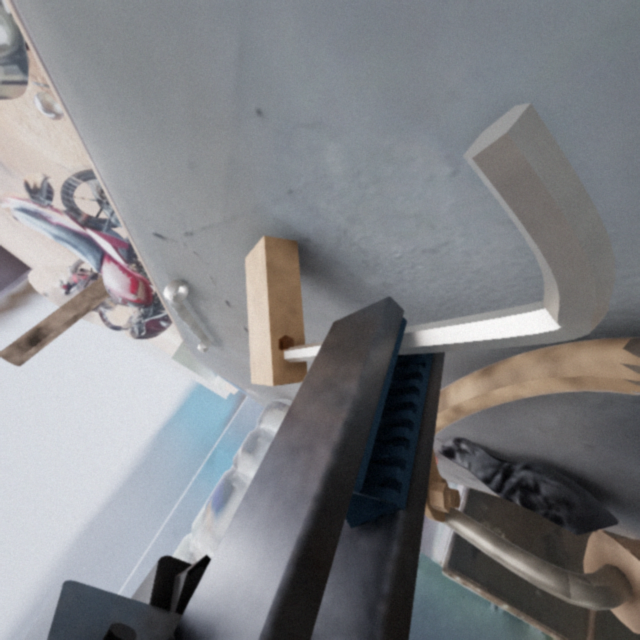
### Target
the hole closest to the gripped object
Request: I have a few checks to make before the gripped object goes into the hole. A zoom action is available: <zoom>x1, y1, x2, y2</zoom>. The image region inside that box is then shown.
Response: <zoom>240, 310, 340, 410</zoom>
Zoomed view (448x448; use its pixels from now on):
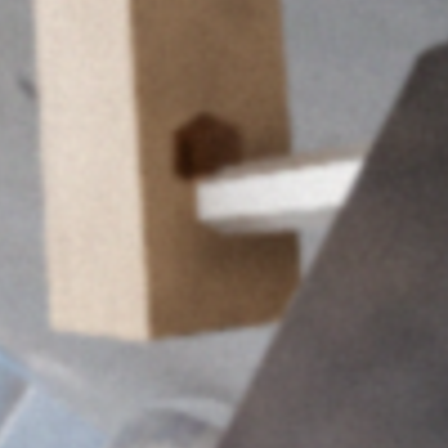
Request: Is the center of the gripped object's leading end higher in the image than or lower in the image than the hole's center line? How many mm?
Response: 5.6 mm lower
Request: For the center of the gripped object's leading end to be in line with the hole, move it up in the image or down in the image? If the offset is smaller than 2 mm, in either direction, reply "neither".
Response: Up
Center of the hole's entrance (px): (207, 151)
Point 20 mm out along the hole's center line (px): (290, 135)
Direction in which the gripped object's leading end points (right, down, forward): [-0.50, 0.17, 0.85]
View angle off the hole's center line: 24 deg
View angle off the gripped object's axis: 24 deg
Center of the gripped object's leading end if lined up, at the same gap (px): (220, 149)
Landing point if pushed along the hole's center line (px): (211, 202)
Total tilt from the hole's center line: 1 deg
